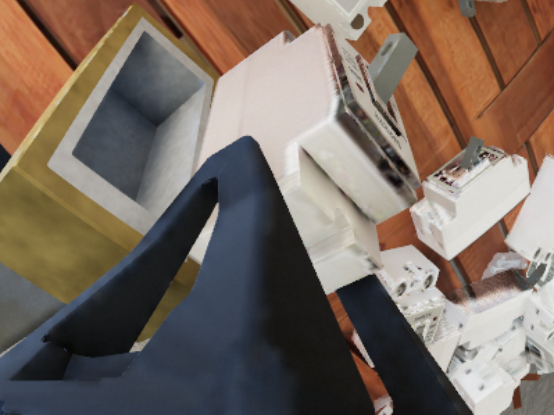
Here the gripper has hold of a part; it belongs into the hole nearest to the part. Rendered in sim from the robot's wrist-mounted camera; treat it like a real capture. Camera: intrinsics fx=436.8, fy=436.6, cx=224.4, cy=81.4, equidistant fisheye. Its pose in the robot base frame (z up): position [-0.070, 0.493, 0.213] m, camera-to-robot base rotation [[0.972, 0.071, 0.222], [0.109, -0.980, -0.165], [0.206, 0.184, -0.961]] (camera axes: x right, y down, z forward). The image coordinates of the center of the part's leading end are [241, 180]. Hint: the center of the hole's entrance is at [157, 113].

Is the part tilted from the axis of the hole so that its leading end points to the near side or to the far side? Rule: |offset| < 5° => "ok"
ok
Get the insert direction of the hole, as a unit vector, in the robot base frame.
[-0.54, -0.73, -0.42]
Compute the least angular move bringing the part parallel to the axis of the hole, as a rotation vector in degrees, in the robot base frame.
[-2, 0, 3]
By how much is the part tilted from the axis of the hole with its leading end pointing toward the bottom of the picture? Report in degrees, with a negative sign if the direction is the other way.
-3
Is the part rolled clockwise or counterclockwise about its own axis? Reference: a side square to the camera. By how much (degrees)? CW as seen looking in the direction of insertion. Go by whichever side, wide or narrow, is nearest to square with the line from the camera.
counterclockwise, 33°
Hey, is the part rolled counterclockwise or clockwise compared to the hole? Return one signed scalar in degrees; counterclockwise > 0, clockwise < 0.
-1
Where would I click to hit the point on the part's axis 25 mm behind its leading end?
[307, 140]
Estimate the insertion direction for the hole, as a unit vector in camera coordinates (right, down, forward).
[-0.69, 0.60, 0.40]
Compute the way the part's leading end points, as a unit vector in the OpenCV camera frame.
[-0.73, 0.55, 0.40]
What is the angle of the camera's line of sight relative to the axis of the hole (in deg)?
57°
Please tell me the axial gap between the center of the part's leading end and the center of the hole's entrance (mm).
11.8 mm
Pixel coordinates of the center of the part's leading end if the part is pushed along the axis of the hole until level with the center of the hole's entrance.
[215, 198]
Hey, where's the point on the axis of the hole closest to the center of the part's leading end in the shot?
[180, 92]
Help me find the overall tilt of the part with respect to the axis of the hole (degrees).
3°
